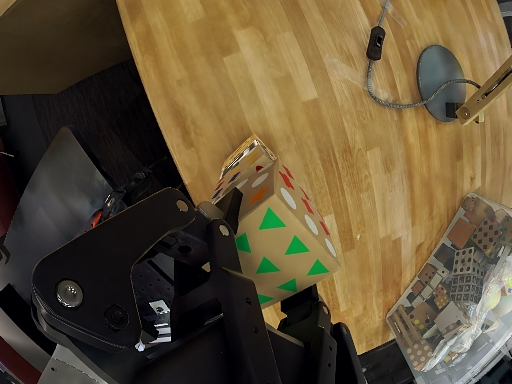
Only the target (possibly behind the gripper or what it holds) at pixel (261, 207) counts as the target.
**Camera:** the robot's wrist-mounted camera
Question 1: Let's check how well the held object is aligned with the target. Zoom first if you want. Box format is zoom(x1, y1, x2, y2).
zoom(160, 50, 380, 270)
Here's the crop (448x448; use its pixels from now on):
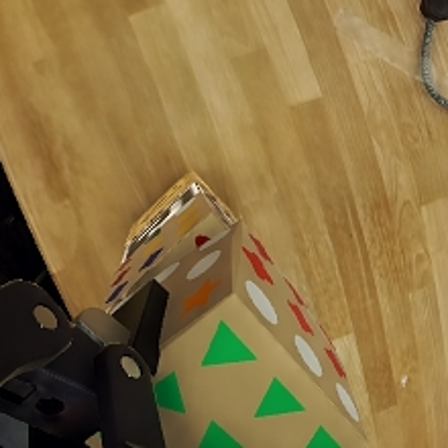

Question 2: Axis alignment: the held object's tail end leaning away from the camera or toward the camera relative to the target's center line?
Away

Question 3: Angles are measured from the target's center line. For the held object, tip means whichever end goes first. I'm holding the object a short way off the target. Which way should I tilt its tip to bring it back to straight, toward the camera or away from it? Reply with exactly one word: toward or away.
away

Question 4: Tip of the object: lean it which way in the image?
Left

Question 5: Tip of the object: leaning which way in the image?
Right

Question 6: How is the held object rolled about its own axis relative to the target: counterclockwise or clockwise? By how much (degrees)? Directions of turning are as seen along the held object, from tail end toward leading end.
Clockwise, 5 deg

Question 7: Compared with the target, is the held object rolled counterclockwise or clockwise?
Clockwise

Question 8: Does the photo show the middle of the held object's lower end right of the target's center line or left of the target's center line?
Right

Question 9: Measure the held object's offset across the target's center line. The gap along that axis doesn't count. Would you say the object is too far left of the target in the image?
No

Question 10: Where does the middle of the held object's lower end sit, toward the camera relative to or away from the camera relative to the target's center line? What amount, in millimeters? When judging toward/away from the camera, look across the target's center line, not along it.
Toward, 0.2 mm
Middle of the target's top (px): (207, 321)
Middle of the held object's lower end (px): (221, 326)
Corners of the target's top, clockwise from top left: (95, 320), (211, 209), (314, 320), (203, 414)
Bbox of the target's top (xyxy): [95, 209, 314, 414]
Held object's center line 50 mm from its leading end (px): (219, 424)
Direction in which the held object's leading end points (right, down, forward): [0.06, -0.43, 0.90]
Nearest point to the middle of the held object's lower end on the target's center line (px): (209, 329)
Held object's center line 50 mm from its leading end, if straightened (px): (243, 406)
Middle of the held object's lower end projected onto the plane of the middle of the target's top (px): (219, 318)
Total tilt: 9 deg
